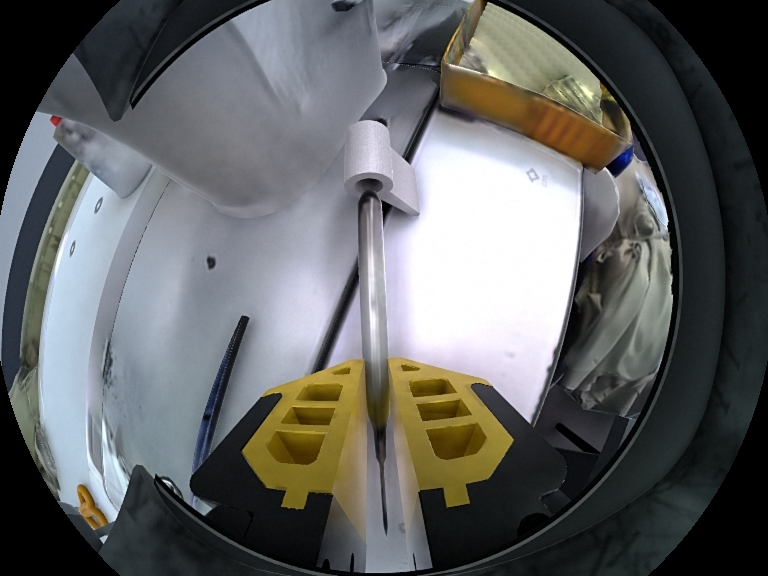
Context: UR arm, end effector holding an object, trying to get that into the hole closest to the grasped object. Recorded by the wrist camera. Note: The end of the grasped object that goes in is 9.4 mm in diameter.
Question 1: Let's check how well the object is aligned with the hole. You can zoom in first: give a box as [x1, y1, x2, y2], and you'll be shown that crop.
[320, 160, 430, 270]
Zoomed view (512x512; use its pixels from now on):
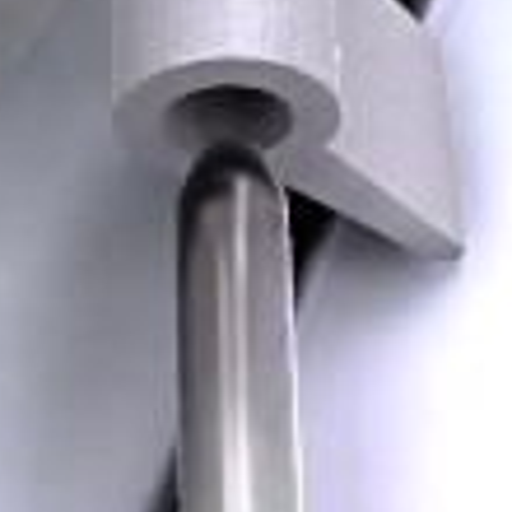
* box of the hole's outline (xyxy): [159, 85, 294, 157]
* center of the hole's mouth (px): (227, 123)
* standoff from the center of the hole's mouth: 3 mm
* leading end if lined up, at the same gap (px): (228, 154)
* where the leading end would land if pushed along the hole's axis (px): (227, 122)
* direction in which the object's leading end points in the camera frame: [-0.05, -0.99, 0.12]
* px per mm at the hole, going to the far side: 6.2
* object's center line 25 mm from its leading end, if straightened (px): (238, 430)
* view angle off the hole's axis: 57.0°
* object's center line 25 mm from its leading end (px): (238, 436)
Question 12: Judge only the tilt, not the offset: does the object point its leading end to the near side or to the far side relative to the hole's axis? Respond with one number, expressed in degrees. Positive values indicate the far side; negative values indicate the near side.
-4.1
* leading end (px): (228, 154)
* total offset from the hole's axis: 0 mm
